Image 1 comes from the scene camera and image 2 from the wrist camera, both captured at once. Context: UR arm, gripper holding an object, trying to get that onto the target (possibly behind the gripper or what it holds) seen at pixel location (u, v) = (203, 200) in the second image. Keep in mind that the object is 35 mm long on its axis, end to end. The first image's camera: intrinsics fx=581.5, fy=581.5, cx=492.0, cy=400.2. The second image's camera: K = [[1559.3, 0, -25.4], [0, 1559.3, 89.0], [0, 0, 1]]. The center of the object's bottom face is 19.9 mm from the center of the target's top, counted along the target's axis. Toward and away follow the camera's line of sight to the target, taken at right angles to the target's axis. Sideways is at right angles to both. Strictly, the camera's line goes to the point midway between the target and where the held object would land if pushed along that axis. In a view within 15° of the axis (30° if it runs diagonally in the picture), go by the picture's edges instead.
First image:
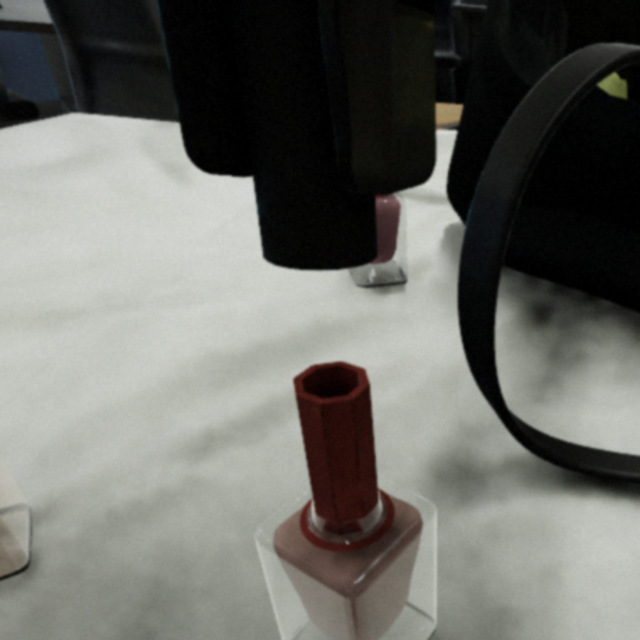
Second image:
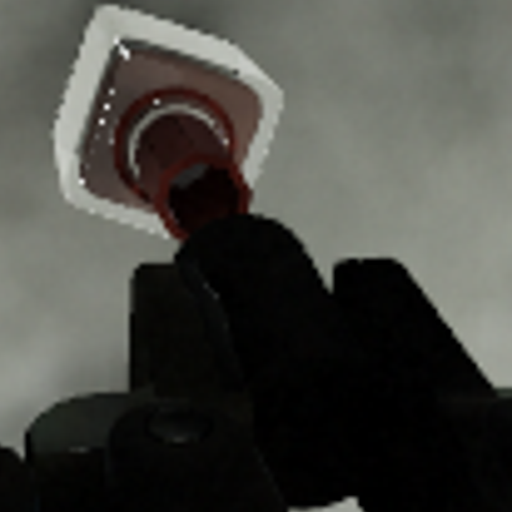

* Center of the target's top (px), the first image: [331, 381]
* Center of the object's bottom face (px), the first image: [321, 256]
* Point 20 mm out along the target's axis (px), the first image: [317, 268]
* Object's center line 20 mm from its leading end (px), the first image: [309, 111]
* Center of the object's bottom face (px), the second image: [239, 280]
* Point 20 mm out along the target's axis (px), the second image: [226, 242]
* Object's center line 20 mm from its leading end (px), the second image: [276, 362]
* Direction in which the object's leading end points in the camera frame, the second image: [-0.03, -0.31, 0.95]
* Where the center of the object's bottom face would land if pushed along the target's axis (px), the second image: [214, 234]
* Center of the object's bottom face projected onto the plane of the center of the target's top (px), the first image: [334, 365]
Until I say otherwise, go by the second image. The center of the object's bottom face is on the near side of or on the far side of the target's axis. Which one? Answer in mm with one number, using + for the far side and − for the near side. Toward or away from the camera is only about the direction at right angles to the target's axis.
4.8
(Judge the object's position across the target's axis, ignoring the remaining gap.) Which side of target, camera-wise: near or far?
Far.
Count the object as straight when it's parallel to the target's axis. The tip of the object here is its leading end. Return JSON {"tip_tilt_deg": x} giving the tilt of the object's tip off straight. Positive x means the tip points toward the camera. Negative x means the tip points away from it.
{"tip_tilt_deg": 8}
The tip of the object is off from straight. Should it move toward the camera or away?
away
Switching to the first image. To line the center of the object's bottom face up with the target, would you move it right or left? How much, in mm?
0.8 mm left
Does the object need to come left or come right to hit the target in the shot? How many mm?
Left, 0.8 mm
